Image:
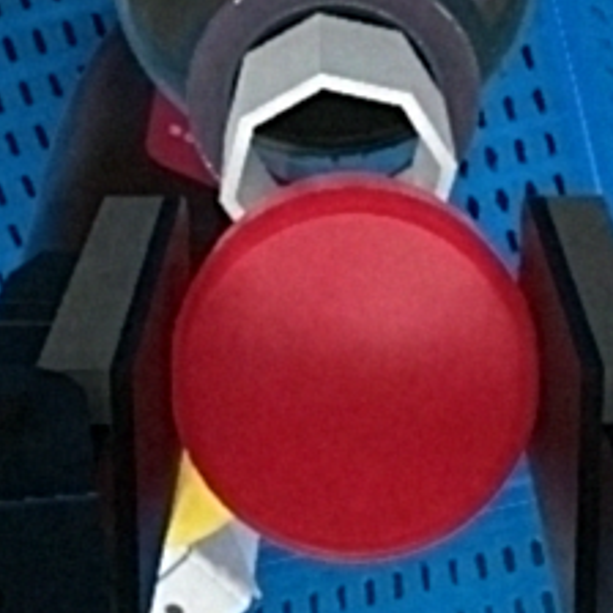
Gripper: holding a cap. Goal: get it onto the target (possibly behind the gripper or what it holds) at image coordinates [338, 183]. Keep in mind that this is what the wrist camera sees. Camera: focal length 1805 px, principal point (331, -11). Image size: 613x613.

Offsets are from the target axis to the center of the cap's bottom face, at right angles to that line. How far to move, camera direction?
3 mm toward the camera.
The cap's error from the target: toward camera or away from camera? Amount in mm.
Away from camera, 3 mm.
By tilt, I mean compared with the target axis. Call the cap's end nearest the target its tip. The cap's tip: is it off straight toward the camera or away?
Away, by 22°.
